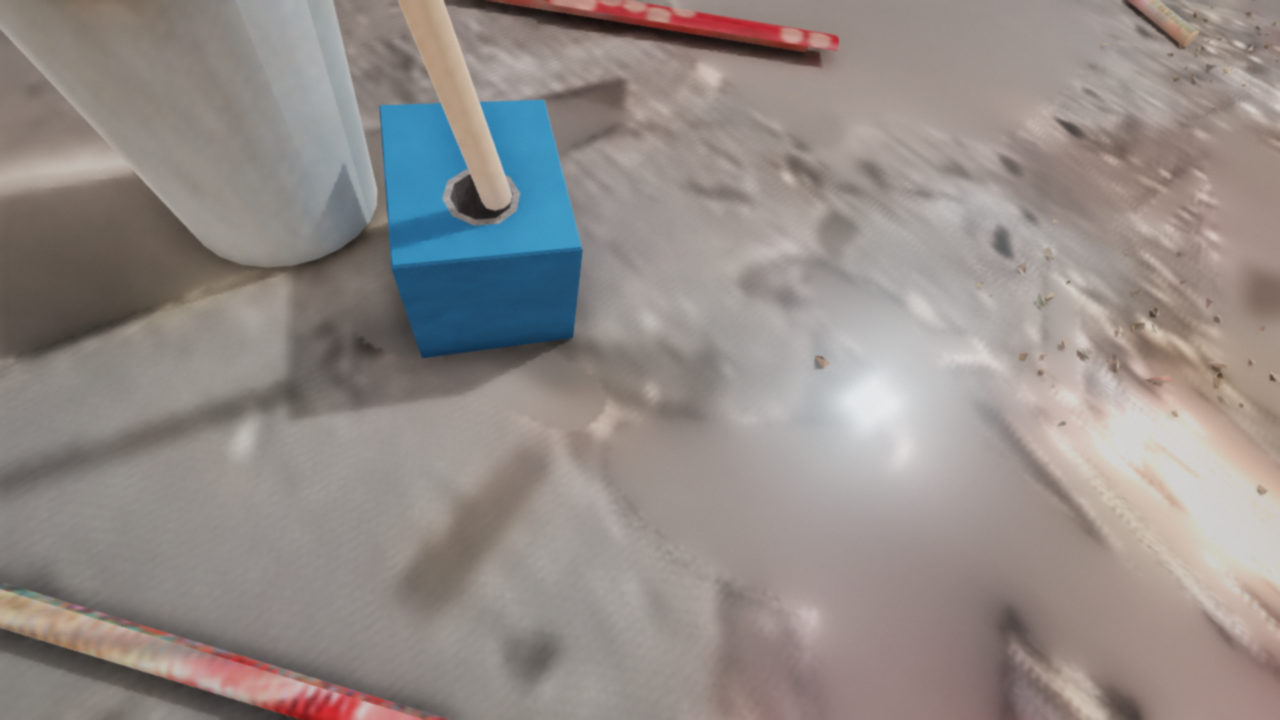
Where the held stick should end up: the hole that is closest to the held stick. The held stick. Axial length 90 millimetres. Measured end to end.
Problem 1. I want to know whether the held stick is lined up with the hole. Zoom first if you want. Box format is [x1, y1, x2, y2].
[390, 30, 650, 290]
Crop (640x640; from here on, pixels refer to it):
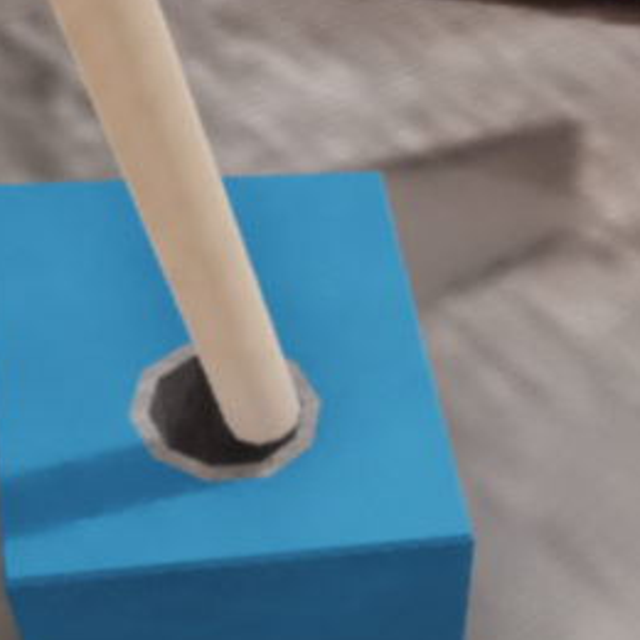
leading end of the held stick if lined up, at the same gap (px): (224, 389)
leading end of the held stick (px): (265, 420)

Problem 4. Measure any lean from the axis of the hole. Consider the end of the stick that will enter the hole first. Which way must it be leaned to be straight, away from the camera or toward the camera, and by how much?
Away from the camera, 4°
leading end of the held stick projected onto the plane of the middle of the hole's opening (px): (267, 438)
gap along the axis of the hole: 1.7 mm
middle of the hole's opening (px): (226, 408)

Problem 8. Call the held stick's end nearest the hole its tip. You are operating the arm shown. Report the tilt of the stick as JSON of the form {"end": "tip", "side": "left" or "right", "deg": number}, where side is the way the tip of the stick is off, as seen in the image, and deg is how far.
{"end": "tip", "side": "right", "deg": 13}

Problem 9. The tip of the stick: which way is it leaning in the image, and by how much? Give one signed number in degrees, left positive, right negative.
-13°

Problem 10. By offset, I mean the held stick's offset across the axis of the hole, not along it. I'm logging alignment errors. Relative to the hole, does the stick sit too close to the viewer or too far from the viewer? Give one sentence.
It sits too close to the viewer.

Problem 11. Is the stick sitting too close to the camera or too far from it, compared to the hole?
Too close
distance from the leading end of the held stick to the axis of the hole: 3.7 mm
